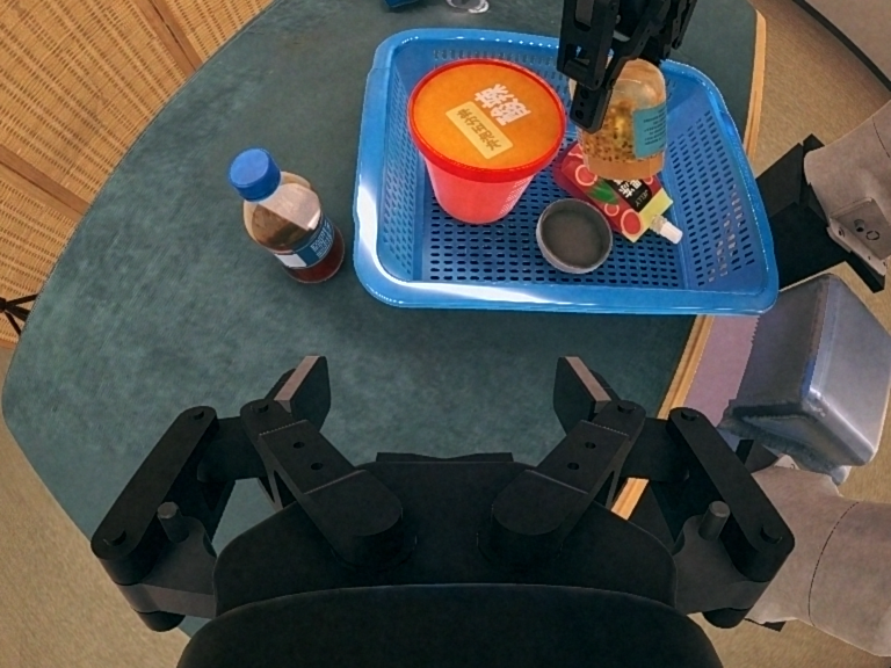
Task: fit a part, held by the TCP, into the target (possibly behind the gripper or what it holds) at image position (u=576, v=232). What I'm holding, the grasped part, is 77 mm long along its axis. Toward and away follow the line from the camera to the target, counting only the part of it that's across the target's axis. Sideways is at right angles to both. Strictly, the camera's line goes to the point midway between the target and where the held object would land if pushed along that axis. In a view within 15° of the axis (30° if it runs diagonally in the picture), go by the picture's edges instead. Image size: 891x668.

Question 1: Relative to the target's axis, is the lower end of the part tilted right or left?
Right
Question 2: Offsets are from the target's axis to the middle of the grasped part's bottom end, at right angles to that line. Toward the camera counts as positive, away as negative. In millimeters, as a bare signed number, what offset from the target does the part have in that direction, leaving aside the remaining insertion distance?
-31
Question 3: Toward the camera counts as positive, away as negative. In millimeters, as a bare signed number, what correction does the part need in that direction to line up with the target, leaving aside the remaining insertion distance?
31
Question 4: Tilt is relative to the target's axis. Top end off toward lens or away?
away
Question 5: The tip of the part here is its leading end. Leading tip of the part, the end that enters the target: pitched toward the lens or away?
Toward the lens
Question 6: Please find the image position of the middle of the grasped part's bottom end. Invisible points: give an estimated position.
(623, 160)
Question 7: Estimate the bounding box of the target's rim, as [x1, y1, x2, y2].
[542, 201, 610, 266]
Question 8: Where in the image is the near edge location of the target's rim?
(558, 258)
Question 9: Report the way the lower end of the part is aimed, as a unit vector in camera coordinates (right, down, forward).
[0.29, 0.63, 0.72]
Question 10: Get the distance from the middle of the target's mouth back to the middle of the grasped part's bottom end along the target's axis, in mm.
80 mm
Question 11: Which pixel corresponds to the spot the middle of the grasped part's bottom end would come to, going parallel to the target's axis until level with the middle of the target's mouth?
(591, 207)
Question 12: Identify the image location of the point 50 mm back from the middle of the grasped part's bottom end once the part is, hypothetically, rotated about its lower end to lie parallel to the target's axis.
(650, 121)
